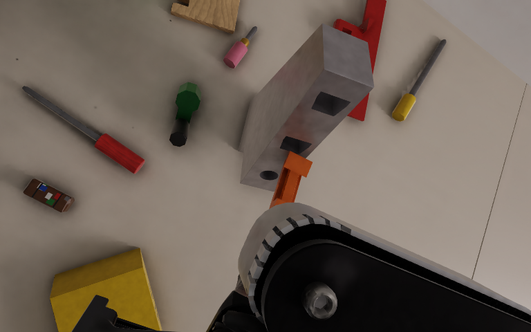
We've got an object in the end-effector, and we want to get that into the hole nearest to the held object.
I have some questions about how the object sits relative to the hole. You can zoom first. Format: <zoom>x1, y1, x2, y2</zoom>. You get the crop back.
<zoom>240, 120, 340, 220</zoom>
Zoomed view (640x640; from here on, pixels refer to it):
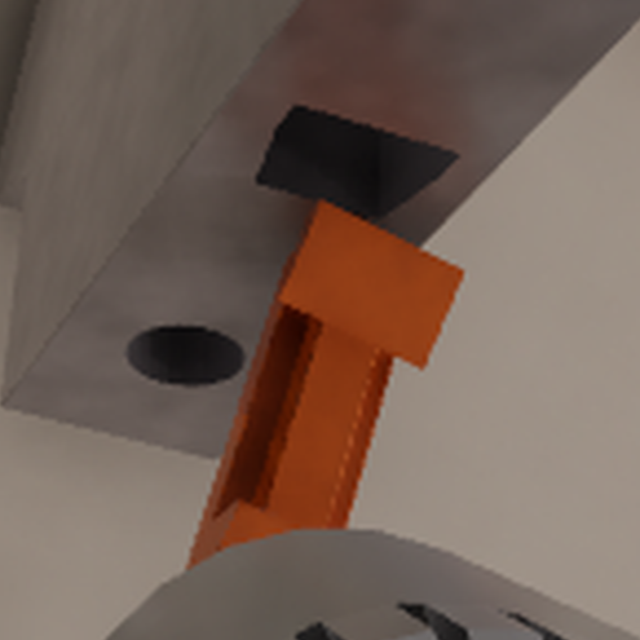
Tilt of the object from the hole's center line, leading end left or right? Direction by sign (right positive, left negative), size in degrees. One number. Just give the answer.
13
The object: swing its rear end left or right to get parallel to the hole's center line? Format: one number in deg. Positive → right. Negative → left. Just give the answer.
13
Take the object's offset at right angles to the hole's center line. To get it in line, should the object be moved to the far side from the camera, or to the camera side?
To the camera side, 14.3 mm.
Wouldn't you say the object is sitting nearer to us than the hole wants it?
No
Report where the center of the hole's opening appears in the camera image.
(347, 166)
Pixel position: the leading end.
(366, 260)
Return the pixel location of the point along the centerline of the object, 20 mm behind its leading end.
(326, 394)
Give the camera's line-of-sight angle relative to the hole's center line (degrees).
54
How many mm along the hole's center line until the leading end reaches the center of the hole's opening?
4.2 mm
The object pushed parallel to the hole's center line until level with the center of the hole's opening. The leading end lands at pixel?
(367, 232)
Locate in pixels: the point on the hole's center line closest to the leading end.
(347, 194)
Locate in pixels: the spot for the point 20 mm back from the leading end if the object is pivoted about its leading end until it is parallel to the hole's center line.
(364, 401)
